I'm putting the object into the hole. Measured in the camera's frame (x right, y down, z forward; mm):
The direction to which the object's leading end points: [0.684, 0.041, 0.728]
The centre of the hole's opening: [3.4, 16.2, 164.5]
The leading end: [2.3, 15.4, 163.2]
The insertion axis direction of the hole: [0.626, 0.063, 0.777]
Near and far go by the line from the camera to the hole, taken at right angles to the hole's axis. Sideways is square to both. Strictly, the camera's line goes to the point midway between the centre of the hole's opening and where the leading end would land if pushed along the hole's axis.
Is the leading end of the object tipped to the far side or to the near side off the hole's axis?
near side
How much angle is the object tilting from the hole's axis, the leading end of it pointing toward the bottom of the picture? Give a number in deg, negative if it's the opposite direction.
-1.0
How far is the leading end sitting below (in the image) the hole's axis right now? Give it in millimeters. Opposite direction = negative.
-0.7
